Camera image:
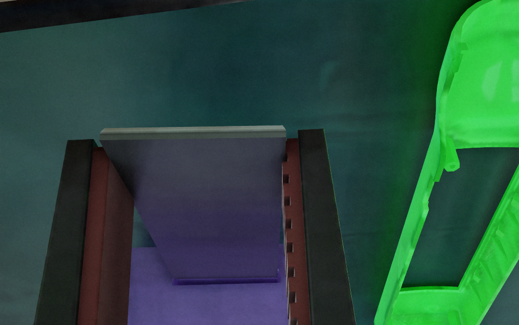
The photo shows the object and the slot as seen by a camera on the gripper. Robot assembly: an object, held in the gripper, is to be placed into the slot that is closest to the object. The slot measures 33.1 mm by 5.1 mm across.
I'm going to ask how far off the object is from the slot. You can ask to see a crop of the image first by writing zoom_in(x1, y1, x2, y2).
zoom_in(80, 35, 370, 325)
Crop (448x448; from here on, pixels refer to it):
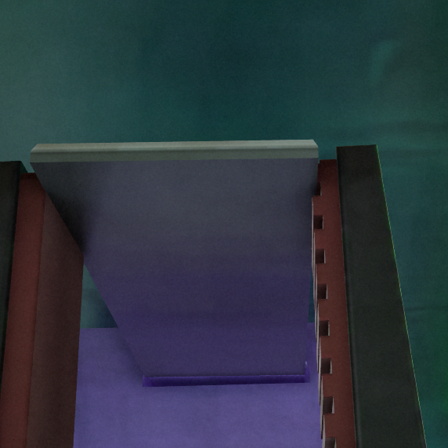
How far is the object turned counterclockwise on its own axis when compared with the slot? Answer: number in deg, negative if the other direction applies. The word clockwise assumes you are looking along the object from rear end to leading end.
-1
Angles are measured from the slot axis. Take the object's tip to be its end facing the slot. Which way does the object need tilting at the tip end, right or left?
Left
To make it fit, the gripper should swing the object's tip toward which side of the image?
Left
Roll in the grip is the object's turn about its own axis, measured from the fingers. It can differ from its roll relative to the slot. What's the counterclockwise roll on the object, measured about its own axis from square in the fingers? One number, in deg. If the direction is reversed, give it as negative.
-1
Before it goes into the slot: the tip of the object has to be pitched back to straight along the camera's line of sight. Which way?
Toward the lens
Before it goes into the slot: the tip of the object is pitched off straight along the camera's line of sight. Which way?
Away from the lens
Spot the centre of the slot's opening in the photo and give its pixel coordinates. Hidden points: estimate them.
(226, 372)
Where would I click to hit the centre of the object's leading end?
(224, 368)
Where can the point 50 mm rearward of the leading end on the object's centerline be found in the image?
(205, 282)
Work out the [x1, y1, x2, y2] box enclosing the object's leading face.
[145, 360, 304, 377]
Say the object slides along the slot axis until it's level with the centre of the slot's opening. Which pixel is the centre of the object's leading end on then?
(225, 373)
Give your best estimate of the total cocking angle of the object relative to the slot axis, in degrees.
4 degrees
